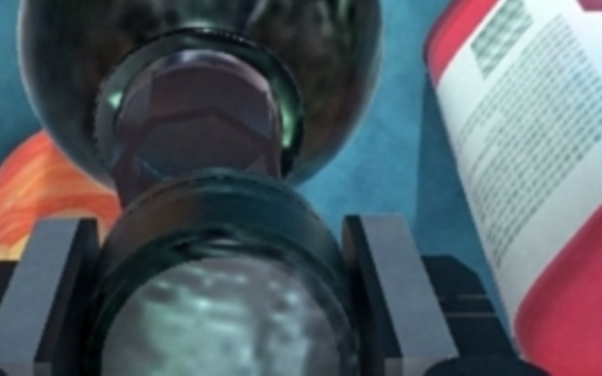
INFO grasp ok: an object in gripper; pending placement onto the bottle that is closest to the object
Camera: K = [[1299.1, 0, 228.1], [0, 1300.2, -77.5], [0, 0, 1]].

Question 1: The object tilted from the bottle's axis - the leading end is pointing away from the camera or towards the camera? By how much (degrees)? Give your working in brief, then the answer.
If it were straight, the object would be seen about 34° from end-on
It's seen about 25° from end-on
Its tail end leans 34 - 25 = 9° towards the camera, so its leading end points away from the camera
=> 9° away

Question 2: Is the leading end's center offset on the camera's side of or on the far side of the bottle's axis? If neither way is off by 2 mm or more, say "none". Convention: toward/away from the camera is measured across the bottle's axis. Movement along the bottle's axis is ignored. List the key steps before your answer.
Leading end at (220, 288), bottle at (197, 183)
Gap along the axis ≈ 31.2 mm
Pushed straight on, it lands at (219, 155)
Its miss has a component of 28.7 px towards the camera
Scale that way ≈ 6.45 px/mm
Offset = 28.7 / 6.45 = 4.4 mm
=> camera's side
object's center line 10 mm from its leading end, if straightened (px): (220, 343)
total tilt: 9°
